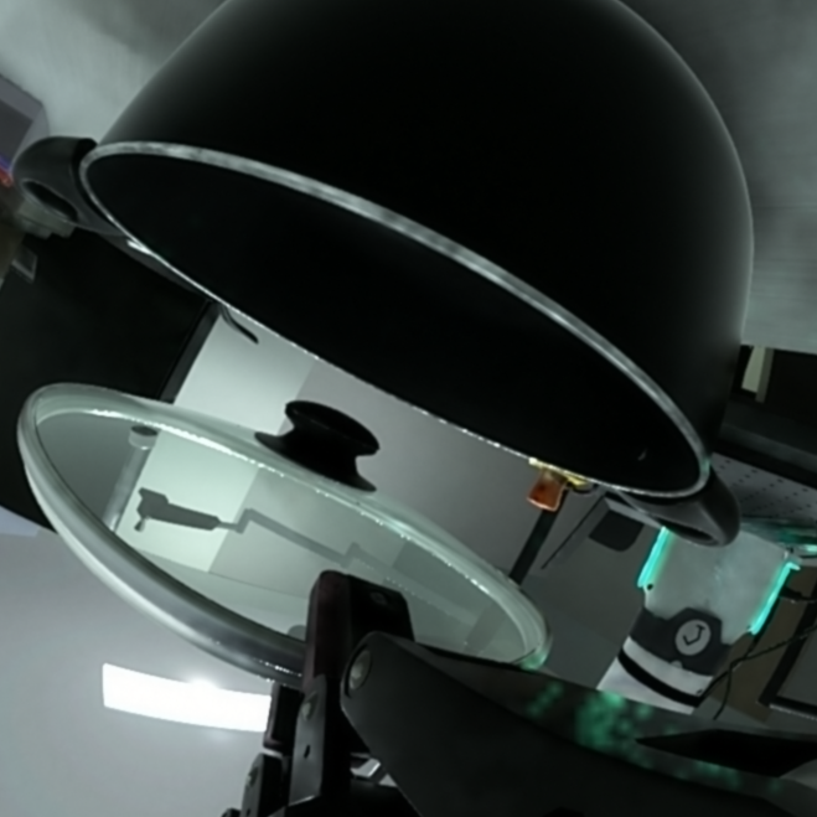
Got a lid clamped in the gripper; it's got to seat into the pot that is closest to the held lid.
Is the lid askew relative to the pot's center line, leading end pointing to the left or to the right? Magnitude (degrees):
2 deg left
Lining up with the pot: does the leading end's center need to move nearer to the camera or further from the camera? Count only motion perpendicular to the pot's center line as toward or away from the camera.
nearer
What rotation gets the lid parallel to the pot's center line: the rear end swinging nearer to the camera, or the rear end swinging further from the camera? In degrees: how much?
0 deg
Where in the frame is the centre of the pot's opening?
[374, 360]
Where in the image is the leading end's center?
[339, 410]
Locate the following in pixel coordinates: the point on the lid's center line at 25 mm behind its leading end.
[315, 460]
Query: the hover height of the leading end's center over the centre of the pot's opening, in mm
23.4
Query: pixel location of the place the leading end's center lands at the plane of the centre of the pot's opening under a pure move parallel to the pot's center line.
[363, 365]
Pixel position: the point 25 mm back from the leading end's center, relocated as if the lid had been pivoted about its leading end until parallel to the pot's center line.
[314, 459]
